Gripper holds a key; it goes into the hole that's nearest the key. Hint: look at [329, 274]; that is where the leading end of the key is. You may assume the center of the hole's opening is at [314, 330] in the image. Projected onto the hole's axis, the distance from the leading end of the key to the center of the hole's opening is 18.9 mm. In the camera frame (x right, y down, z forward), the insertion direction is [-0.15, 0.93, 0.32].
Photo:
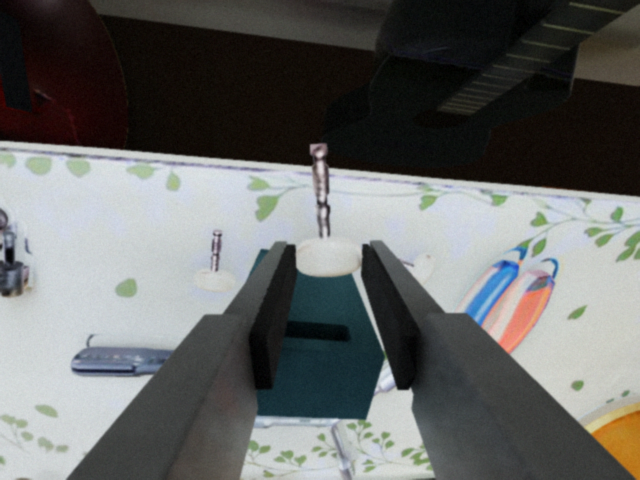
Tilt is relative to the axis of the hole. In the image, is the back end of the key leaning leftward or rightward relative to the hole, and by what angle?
Leftward, 12°
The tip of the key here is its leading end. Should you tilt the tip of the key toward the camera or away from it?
toward
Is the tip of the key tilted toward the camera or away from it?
away
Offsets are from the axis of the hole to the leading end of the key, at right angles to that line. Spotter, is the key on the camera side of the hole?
No
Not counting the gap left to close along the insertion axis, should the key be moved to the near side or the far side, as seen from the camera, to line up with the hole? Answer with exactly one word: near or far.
near
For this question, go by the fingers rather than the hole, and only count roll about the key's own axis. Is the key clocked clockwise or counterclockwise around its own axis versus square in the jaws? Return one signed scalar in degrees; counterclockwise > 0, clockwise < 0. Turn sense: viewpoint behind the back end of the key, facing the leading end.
0
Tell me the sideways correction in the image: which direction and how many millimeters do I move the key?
Left, 2 mm
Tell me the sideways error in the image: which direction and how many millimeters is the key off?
Right, 2 mm
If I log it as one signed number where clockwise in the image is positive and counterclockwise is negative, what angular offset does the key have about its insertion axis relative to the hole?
5°
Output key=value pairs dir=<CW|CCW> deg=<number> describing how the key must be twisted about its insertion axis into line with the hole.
dir=CCW deg=5
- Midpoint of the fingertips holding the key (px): [328, 259]
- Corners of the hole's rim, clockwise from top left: [279, 319], [347, 325], [351, 342], [277, 336]
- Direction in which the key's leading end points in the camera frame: [0.07, 0.94, 0.34]
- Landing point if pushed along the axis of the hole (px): [322, 317]
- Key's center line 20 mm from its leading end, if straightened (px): [339, 221]
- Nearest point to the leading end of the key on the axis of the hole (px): [322, 284]
